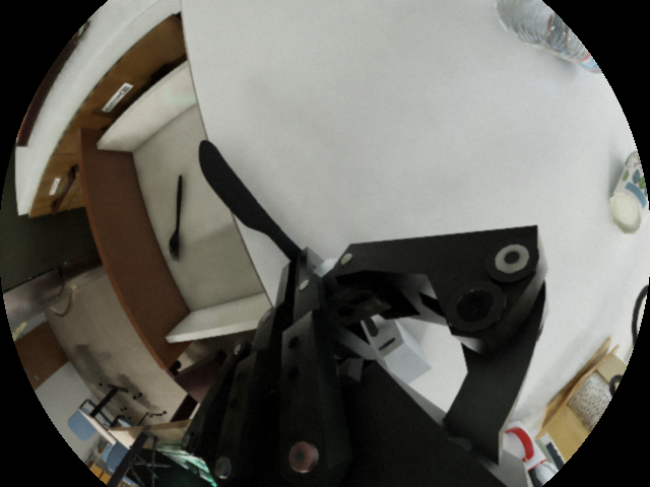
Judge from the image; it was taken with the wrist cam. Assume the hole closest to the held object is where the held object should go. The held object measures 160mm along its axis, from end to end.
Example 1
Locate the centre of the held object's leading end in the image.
[376, 335]

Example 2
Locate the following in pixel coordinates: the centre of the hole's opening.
[386, 344]

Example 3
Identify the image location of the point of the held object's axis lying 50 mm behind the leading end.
[325, 286]

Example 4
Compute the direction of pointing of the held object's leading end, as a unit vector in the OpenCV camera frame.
[0.67, 0.72, 0.19]

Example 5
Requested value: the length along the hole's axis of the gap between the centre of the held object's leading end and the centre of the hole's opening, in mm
13.6 mm

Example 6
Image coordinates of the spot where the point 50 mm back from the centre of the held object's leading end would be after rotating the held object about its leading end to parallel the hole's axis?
[323, 285]

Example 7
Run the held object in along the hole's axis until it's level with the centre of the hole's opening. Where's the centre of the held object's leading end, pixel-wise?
[388, 345]

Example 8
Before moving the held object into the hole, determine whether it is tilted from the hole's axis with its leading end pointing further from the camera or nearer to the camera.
Further

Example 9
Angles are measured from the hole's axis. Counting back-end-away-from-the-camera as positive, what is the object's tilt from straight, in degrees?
-4 degrees

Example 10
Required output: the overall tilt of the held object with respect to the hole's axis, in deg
4°
